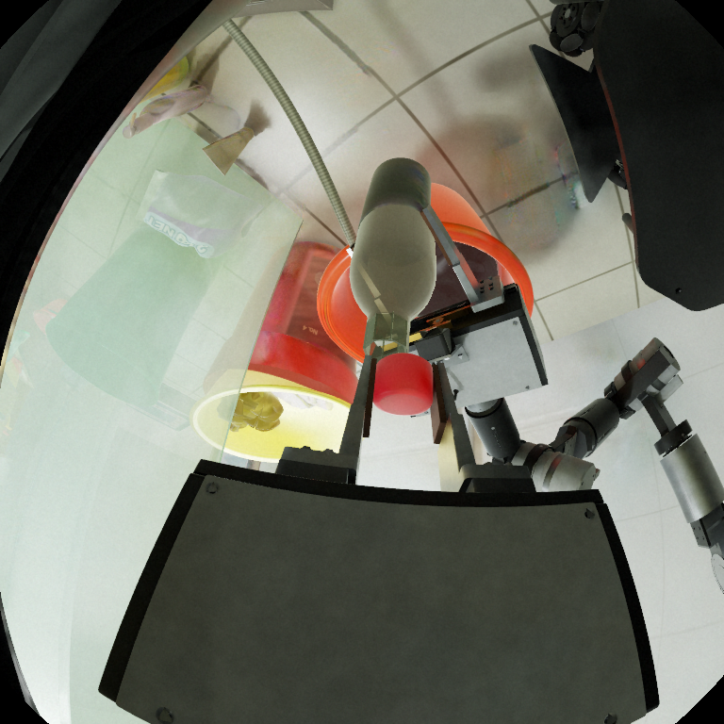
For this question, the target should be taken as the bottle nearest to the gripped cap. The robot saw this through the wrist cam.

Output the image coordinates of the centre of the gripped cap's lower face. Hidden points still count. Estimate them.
[404, 367]
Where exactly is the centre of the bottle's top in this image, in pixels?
[385, 352]
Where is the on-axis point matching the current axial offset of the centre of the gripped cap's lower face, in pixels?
[384, 364]
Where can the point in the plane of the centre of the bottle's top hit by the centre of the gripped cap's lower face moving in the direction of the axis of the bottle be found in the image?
[404, 356]
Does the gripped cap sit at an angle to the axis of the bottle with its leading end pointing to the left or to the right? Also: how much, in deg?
0 degrees
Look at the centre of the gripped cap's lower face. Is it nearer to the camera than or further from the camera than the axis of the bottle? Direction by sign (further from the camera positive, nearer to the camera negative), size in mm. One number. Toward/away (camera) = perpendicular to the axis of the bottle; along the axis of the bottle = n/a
2.0
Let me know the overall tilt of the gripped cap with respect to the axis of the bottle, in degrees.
1 degree
